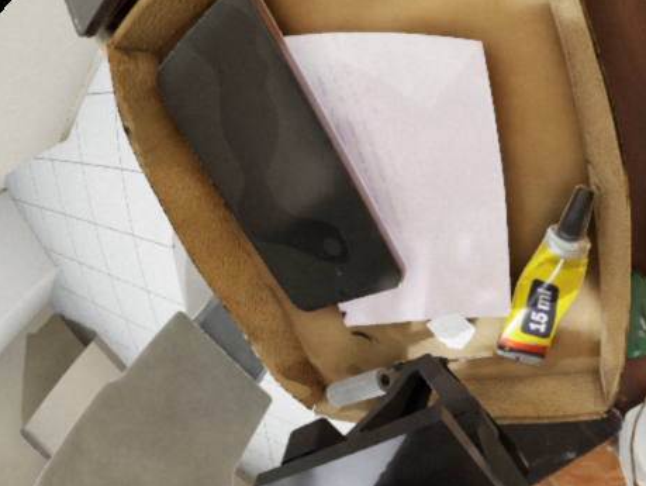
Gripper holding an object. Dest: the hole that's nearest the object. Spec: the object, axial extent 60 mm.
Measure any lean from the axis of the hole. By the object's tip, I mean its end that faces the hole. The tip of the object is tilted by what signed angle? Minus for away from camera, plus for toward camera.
-5.4°
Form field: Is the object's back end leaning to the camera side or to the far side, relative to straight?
The back end leans 5.4° to the camera side.
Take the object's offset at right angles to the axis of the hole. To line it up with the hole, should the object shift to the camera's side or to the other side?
the camera's side
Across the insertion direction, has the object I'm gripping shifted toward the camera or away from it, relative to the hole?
It has shifted away from the camera.
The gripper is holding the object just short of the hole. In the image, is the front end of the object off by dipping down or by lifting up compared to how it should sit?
up
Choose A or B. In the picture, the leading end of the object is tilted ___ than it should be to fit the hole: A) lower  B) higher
B
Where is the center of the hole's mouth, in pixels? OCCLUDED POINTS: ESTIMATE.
(385, 380)
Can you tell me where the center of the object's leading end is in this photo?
(397, 367)
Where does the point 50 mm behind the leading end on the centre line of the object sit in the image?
(474, 357)
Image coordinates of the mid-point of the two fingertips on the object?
(424, 362)
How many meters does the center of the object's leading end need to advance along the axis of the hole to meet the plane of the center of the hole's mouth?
0.0048 m
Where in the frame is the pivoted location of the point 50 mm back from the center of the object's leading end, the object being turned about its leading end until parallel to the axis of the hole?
(474, 341)
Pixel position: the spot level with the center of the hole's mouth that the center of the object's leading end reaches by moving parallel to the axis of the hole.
(390, 369)
